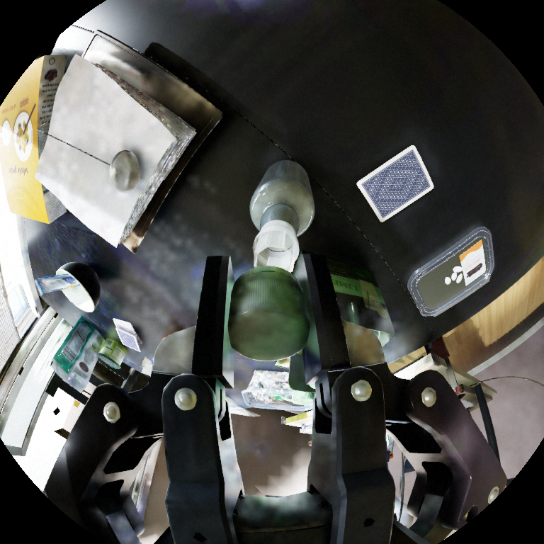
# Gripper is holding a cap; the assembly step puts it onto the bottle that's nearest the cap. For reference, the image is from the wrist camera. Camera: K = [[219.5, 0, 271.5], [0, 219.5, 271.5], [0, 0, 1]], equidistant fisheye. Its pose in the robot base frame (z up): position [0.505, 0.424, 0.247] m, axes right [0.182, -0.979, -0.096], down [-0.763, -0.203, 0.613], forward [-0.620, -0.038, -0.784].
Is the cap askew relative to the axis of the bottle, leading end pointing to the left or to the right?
Left
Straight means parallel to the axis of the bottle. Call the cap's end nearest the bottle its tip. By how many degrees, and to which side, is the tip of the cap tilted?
7.6° to the left
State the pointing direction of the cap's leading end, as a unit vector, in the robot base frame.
[-0.11, 0.13, -0.99]
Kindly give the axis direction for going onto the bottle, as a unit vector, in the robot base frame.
[0.00, 0.00, -1.00]
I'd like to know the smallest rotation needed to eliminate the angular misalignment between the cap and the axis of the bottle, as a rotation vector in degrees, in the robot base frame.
[-7, -6, 0]
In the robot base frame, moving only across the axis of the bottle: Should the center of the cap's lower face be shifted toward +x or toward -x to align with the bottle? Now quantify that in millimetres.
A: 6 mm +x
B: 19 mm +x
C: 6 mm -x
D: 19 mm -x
C
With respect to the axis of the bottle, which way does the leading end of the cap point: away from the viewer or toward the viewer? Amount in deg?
Away, 5.9°
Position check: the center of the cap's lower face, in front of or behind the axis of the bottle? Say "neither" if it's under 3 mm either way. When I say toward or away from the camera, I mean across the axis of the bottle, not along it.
In front
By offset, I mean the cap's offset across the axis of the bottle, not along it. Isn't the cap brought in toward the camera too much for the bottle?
Yes
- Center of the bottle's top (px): (273, 262)
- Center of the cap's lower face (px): (266, 295)
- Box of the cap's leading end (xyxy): [231, 265, 301, 319]
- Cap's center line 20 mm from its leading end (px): (269, 339)
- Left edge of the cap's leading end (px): (231, 292)
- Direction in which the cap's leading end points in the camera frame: [-0.05, -0.55, 0.84]
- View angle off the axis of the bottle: 35.8°
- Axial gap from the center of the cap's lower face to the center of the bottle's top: 29 mm
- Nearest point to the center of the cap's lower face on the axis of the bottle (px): (266, 307)
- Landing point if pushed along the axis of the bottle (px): (274, 250)
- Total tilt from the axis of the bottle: 9.7°
